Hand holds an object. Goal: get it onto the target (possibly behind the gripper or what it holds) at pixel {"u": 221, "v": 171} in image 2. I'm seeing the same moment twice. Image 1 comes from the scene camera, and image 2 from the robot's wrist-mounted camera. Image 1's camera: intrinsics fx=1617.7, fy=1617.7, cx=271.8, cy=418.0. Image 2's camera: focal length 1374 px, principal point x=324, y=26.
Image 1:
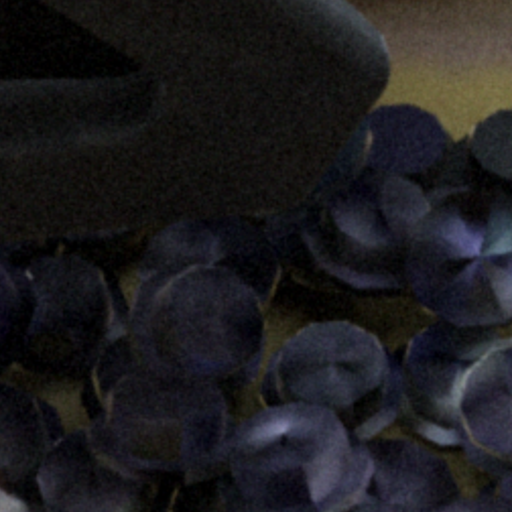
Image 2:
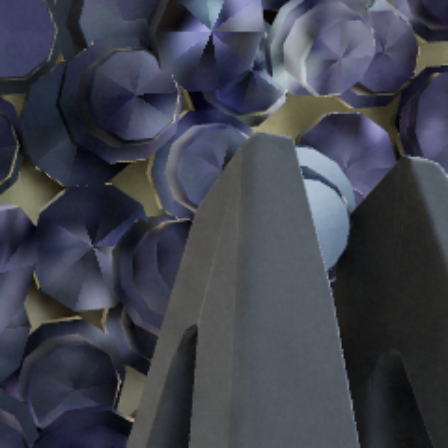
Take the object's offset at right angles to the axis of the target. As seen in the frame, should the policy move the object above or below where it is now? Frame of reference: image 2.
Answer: Above
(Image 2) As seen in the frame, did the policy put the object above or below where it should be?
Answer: Below
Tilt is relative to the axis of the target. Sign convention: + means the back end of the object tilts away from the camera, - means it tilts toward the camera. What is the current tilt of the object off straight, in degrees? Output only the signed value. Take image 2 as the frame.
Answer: -4
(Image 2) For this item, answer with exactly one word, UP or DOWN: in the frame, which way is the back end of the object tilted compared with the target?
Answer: DOWN
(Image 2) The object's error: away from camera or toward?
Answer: Toward the camera.
